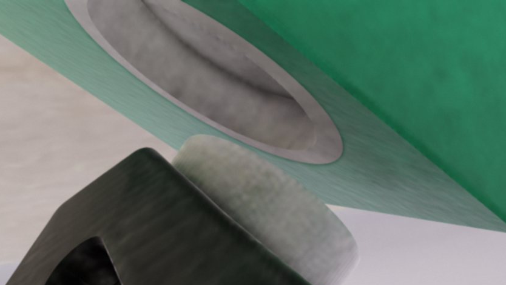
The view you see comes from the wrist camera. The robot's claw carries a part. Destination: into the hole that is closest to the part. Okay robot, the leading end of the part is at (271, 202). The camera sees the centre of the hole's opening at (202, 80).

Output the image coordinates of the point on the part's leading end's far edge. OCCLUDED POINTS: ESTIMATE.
(252, 218)
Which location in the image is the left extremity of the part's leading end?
(187, 139)
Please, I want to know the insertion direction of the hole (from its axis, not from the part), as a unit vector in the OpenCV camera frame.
[0.49, -0.86, 0.13]
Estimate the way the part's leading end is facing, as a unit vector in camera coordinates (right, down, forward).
[0.57, -0.79, 0.23]
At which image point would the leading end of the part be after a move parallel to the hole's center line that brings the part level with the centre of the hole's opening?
(296, 159)
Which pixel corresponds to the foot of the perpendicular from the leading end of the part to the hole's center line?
(173, 129)
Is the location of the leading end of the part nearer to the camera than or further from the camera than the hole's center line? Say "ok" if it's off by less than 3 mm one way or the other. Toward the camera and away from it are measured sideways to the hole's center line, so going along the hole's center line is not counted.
further
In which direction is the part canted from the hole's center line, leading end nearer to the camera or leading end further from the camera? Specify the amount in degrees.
5.6° further
